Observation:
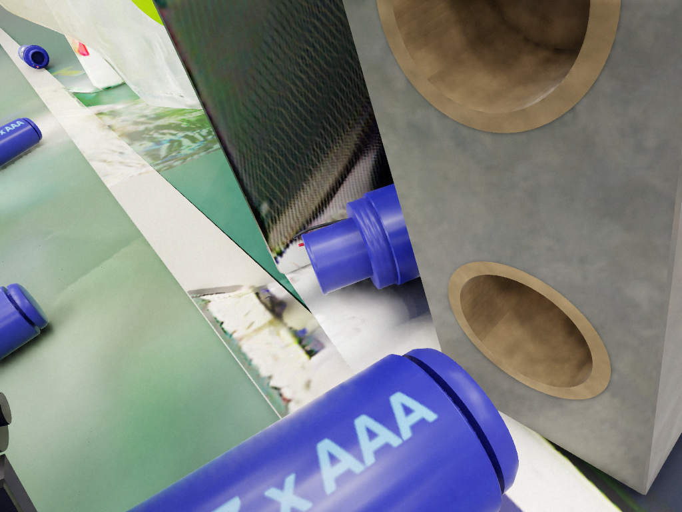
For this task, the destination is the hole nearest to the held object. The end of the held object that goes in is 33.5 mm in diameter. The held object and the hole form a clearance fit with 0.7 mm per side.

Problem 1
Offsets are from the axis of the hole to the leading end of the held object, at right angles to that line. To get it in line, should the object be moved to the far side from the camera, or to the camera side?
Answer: To the far side from the camera, 15.2 mm.
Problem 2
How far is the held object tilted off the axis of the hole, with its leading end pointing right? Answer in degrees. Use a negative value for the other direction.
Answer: 12.2
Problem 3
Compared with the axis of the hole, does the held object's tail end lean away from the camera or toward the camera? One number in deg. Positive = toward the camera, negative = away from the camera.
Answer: -1.1
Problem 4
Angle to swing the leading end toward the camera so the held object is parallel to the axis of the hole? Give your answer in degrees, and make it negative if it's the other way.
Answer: -1.1
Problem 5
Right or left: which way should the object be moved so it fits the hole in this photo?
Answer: left
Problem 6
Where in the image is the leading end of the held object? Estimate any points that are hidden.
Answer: [466, 408]
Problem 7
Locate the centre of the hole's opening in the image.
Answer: [519, 332]
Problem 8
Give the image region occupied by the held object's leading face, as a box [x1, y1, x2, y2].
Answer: [420, 344, 523, 475]
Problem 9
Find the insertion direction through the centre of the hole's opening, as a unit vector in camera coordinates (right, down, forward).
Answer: [0.70, -0.59, 0.40]
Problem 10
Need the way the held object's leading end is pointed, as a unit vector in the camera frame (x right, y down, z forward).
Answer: [0.84, -0.46, 0.30]
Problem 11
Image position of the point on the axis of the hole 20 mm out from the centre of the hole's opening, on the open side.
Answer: [470, 389]
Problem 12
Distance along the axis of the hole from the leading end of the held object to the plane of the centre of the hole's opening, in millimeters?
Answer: 30.1 mm
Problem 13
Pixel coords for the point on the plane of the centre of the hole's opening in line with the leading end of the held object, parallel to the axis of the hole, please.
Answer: [550, 308]
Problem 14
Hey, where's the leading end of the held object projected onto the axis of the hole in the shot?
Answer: [443, 422]
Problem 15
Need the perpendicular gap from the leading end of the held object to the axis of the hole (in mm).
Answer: 15.3 mm
